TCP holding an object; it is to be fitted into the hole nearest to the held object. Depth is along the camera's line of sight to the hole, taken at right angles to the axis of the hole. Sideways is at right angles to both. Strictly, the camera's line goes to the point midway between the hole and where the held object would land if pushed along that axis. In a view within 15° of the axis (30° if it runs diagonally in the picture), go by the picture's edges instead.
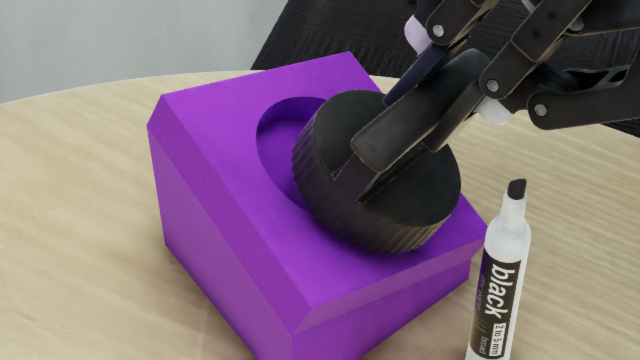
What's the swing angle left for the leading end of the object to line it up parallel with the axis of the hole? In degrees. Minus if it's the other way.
-3

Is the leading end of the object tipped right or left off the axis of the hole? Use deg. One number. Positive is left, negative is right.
3

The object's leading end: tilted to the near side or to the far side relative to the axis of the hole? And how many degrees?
2° to the far side

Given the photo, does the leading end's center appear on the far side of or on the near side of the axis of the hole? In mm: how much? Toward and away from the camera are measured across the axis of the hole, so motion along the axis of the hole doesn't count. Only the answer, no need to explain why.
7 mm to the near side
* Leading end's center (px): x=365, y=184
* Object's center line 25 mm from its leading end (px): x=394, y=149
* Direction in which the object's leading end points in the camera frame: [-0.44, 0.56, 0.70]
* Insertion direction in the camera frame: [-0.41, 0.62, 0.67]
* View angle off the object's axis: 47°
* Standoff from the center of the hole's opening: 5 mm
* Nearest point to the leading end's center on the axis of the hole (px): x=339, y=152
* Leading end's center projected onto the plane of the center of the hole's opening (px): x=360, y=191
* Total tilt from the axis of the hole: 4°
